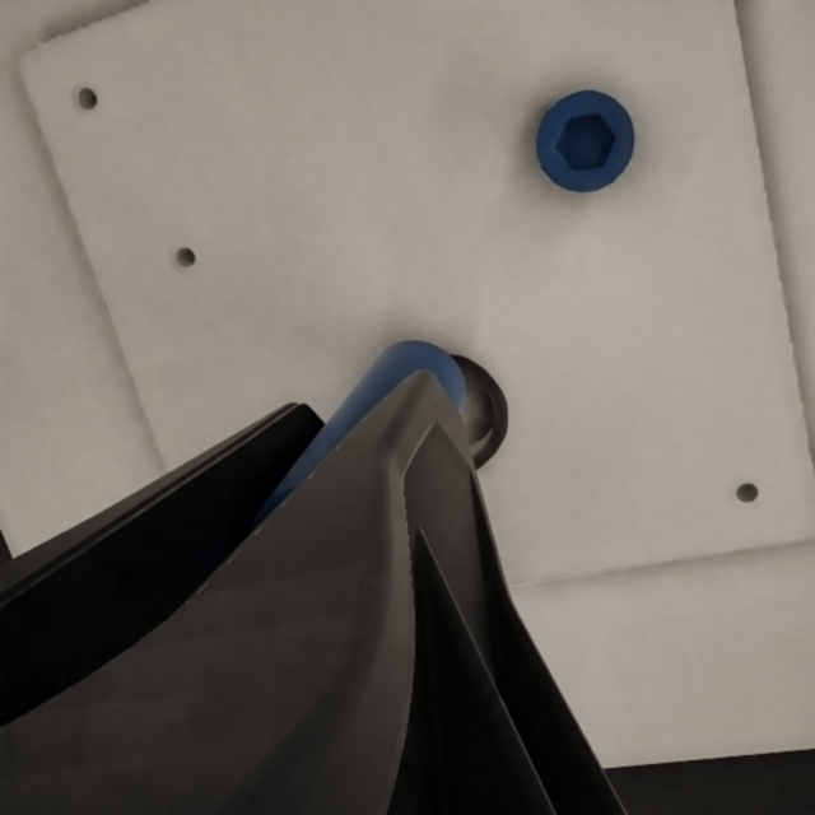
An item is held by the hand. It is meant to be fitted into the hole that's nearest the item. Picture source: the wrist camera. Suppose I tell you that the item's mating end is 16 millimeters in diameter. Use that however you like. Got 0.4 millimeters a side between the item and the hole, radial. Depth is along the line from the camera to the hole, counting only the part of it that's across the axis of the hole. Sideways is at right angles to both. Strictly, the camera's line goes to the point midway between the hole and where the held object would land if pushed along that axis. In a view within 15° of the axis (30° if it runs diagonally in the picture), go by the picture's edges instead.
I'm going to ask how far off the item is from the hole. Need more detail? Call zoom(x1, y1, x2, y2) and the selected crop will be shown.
zoom(240, 200, 540, 500)
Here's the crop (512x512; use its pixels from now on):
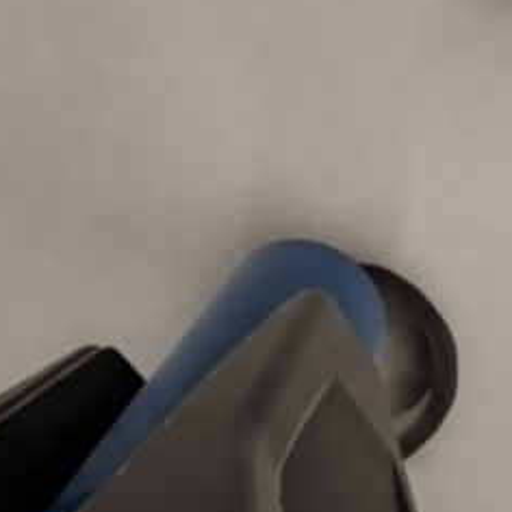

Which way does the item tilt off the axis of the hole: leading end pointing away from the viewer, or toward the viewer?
toward

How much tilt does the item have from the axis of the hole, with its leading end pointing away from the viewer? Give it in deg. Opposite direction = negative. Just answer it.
-6

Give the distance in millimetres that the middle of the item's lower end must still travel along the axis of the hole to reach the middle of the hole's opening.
9 mm

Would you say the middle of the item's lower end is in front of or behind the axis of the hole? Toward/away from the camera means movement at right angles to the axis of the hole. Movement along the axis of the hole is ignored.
in front

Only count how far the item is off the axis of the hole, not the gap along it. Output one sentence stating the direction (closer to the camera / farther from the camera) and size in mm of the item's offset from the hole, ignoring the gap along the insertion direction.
The item is 5 mm closer to the camera.

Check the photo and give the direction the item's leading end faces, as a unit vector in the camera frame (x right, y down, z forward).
[0.22, -0.37, 0.90]

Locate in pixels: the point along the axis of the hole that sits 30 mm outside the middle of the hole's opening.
[293, 477]

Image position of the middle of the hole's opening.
[349, 368]

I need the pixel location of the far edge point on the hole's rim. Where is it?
[308, 436]

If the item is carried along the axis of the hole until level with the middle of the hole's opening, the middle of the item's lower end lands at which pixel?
[319, 295]

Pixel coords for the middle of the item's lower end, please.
[302, 319]
